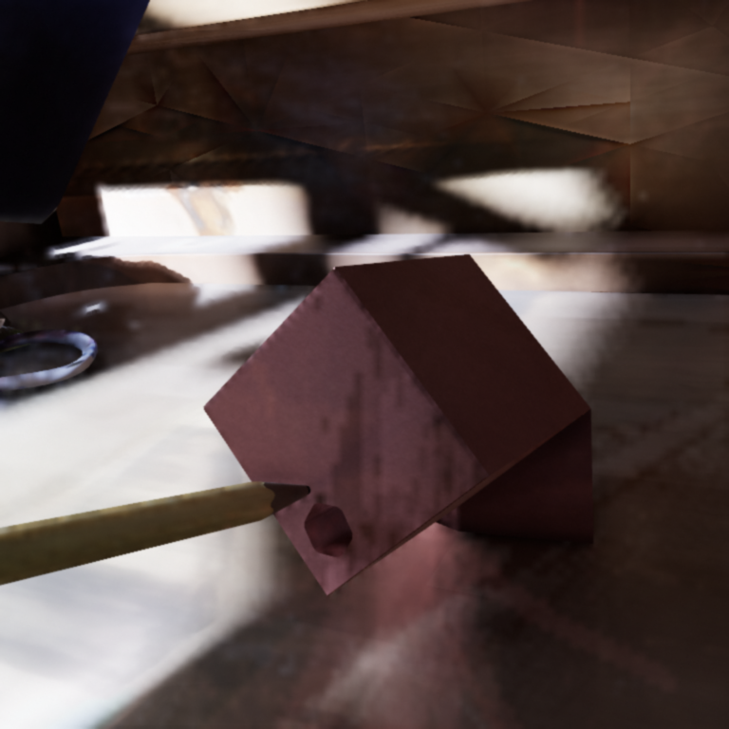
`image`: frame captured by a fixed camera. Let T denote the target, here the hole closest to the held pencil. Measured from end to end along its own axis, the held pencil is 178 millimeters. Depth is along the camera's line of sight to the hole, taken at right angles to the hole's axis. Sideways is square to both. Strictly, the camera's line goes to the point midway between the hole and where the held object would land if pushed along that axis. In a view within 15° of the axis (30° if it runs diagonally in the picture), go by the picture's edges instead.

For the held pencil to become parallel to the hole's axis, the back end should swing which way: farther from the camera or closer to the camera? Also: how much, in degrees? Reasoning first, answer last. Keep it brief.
Leading end at (308,489)
50 mm back along its center line: (119,530)
If it were straight, that would be at (120,579)
The difference has a component of 16.0 px closer to the camera
At about 4.24 px/mm, that's 16.0 / 4.24 = 3.8 mm
Its back end leans asin(3.8 / 50) = 4° that way, so its leading end points farther from the camera
So: Farther, 4°
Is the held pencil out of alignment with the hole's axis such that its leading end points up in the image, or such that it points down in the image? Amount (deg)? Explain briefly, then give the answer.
Leading end at (308,489)
50 mm back along its center line: (119,530)
If it were straight, that would be at (120,579)
The difference has a component of 43.5 px up in the image
At about 6.5 px/mm, that's 43.5 / 6.5 = 6.7 mm
Its back end leans asin(6.7 / 50) = 8° that way, so its leading end points down in the image
So: Down, 8°
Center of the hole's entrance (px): (327,530)
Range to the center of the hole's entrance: 17.5 cm
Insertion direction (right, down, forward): [0.52, -0.15, 0.84]
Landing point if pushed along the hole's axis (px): (312,487)
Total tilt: 9°
